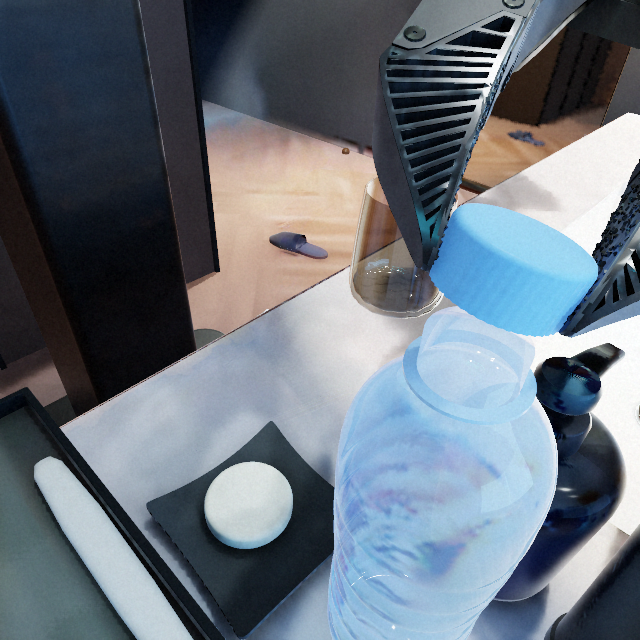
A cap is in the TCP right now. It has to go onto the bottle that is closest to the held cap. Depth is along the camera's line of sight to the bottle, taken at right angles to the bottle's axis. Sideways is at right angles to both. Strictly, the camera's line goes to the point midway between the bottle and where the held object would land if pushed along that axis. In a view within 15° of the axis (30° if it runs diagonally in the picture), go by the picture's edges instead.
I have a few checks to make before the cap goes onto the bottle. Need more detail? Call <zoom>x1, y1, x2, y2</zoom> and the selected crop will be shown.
<zoom>370, 240, 590, 460</zoom>
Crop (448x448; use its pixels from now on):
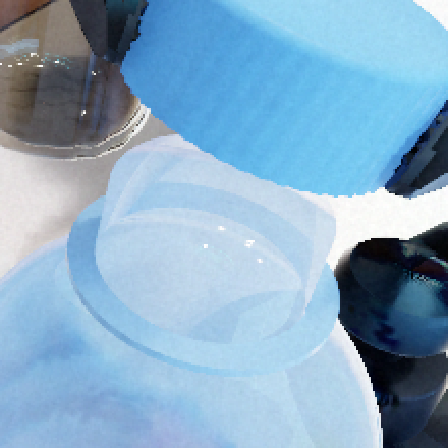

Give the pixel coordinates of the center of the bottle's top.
(220, 200)

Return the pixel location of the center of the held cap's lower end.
(252, 106)

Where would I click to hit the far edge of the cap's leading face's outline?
(264, 55)

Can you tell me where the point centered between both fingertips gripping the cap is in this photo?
(230, 162)

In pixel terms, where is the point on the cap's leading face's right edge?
(392, 169)

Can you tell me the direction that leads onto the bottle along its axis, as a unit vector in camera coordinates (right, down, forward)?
[-0.04, 0.79, 0.62]

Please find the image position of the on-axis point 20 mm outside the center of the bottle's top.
(267, 49)

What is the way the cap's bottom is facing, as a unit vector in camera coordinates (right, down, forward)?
[-0.27, 0.79, 0.56]

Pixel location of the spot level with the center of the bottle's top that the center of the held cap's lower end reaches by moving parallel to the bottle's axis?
(223, 198)

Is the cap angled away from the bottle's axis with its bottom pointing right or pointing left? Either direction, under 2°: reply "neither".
Left

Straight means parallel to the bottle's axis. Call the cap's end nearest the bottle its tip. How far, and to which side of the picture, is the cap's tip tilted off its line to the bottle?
11° to the left

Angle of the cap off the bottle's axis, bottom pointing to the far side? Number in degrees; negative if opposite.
-8

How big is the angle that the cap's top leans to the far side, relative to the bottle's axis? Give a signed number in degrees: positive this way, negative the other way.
8
